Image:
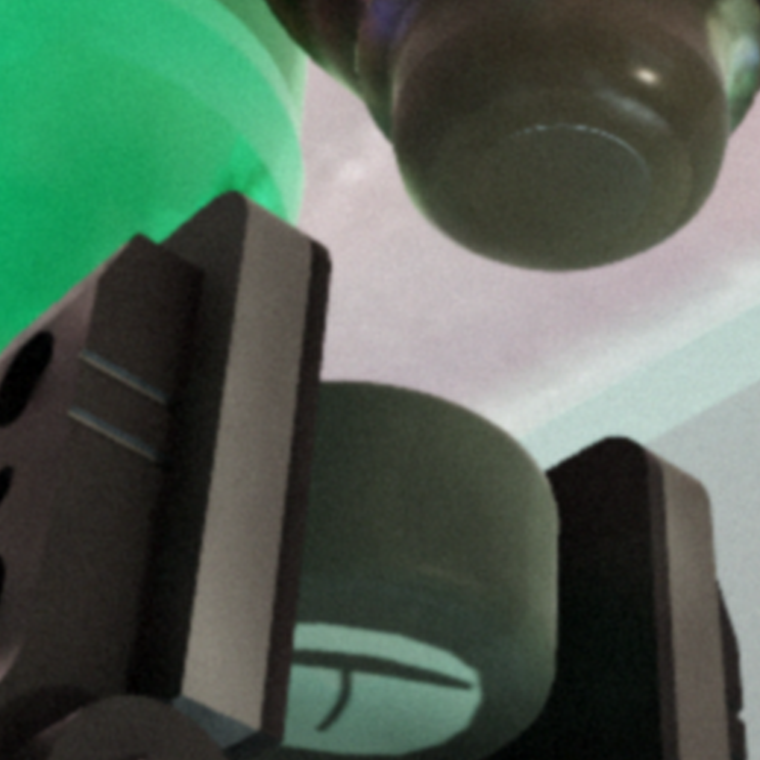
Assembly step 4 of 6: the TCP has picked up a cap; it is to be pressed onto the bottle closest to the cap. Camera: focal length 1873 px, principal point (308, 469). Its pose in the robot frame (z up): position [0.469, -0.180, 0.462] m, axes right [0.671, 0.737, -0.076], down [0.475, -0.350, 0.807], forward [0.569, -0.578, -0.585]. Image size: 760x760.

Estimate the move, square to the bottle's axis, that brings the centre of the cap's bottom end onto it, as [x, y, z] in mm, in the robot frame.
[7.0, 12.8, 0.0]
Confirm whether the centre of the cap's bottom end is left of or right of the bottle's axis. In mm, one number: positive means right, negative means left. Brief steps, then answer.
Leading end at (350, 501), bottle at (558, 192)
Gap along the axis ≈ 27.6 mm
Pushed straight on, it lands at (372, 213)
Its miss has a component of 185.3 px left
Scale that way ≈ 12.94 px/mm
Offset = 185.3 / 12.94 = 14.3 mm
=> -14.3
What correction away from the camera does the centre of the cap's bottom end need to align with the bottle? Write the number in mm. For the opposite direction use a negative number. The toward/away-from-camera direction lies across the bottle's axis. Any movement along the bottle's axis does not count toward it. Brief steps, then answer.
Leading end at (350, 501), bottle at (558, 192)
Gap along the axis ≈ 27.6 mm
Pushed straight on, it lands at (372, 213)
Its miss has a component of 25.9 px away from the camera
Scale that way ≈ 9.09 px/mm
Offset = 25.9 / 9.09 = 2.8 mm
=> -2.8
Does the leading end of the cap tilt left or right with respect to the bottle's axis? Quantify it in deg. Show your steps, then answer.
Leading end at (350, 501)
10 mm back along its center line: (342, 624)
If it were straight, that would be at (340, 624)
The difference has a component of 1.7 px right
At about 14.98 px/mm, that's 1.7 / 14.98 = 0.1 mm
Its tail end leans asin(0.1 / 10) = 1° that way, so its leading end points left
=> Left, 1 degree
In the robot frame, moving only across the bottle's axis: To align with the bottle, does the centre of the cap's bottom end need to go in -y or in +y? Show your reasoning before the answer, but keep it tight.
Move right ≈ 14.3 mm, along [0.64, 0.77, 0.00]
Move away from the camera ≈ -2.8 mm, along [0.77, -0.64, 0.00]
y: 14.3 × 0.77 + -2.8 × -0.64 = 12.8 mm
=> +y
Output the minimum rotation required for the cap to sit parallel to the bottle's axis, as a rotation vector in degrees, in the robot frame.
[1, 0, 0]
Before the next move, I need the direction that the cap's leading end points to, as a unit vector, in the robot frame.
[-0.01, -0.01, -1.00]
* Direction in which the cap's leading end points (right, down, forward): [0.06, -0.81, 0.59]
